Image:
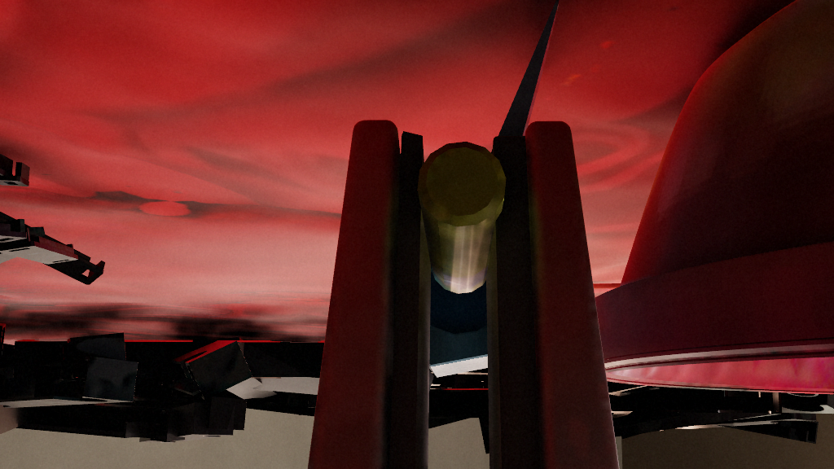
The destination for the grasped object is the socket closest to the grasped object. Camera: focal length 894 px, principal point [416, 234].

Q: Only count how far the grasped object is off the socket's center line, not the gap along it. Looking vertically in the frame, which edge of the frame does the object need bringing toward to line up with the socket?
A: The bottom edge
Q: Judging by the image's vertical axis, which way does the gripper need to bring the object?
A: Down
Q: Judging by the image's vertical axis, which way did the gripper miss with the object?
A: Up
